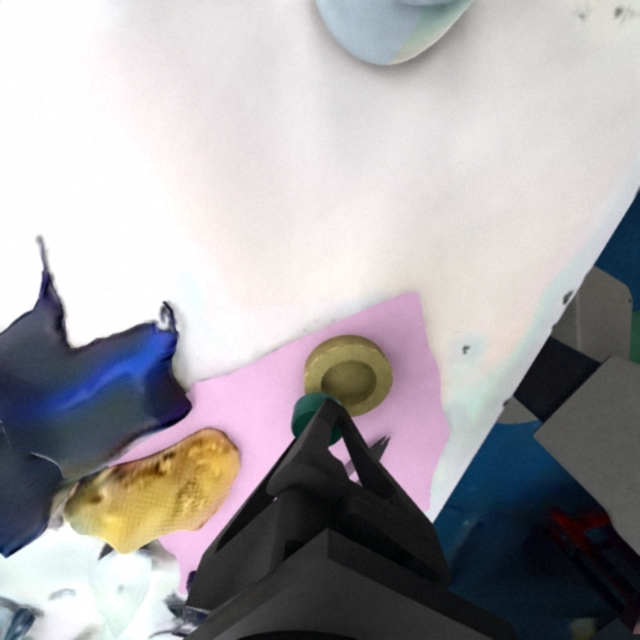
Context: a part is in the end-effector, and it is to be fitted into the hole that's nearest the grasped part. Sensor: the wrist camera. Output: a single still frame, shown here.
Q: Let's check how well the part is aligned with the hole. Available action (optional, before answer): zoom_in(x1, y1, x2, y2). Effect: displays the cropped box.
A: zoom_in(230, 280, 430, 480)
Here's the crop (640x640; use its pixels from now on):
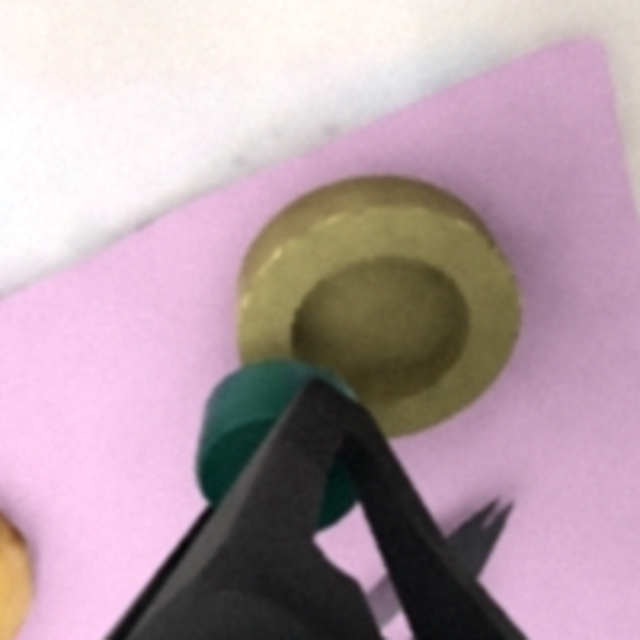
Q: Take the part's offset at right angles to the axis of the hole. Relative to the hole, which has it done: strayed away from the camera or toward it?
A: away
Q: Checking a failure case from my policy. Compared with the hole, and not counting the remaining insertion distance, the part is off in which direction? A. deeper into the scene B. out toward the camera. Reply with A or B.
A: A
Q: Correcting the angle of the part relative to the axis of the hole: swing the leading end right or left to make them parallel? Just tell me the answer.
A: Left
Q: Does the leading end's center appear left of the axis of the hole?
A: Yes
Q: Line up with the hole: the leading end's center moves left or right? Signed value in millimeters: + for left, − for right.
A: -23.5
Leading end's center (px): (283, 424)
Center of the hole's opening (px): (380, 333)
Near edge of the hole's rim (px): (369, 257)
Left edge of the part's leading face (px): (203, 433)
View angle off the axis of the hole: 39.1°
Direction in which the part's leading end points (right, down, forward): [0.03, -0.41, 0.91]
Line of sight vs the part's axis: 43.2°
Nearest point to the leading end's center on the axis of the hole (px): (385, 347)
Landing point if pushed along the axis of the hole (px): (281, 408)
